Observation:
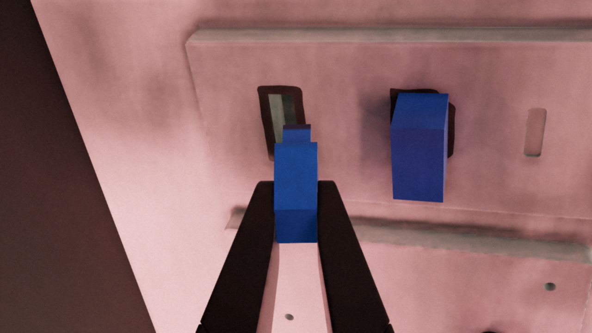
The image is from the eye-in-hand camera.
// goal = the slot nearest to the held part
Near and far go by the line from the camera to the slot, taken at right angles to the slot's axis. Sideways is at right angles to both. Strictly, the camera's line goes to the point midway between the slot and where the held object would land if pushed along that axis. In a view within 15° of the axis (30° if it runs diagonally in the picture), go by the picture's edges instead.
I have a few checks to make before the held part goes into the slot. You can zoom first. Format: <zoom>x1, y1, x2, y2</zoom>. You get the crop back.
<zoom>200, 50, 430, 280</zoom>
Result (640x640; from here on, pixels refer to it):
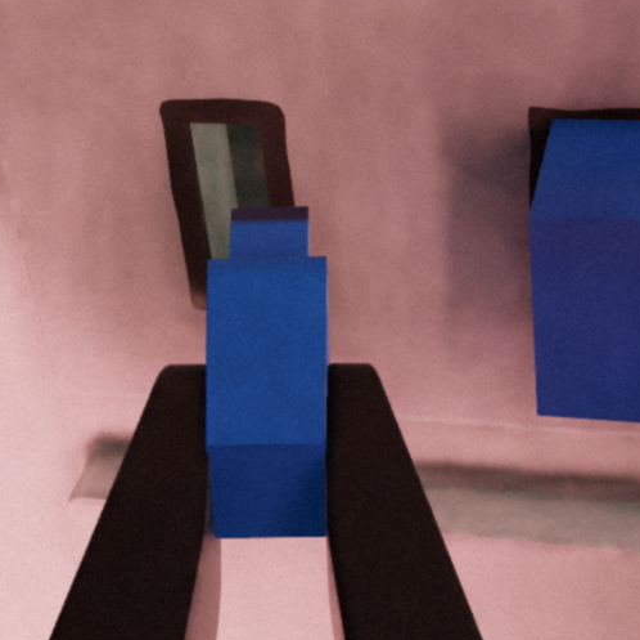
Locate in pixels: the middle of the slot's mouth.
(235, 209)
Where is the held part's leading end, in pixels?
(274, 294)
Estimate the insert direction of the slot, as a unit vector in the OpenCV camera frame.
[0.27, -0.58, 0.77]
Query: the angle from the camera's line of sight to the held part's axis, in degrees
36°
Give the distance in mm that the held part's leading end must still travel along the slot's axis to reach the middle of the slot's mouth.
17 mm
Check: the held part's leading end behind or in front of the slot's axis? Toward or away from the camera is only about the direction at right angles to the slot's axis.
In front
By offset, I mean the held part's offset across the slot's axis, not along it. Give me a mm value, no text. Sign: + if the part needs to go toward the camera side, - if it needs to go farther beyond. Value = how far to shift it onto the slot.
-6
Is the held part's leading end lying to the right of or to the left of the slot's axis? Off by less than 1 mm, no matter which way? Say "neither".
Right
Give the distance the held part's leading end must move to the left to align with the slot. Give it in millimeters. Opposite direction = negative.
7
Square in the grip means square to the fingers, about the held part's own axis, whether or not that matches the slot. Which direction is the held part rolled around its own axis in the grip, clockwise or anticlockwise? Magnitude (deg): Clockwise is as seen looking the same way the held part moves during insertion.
Anticlockwise, 1°
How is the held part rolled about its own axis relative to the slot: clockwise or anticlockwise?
Clockwise
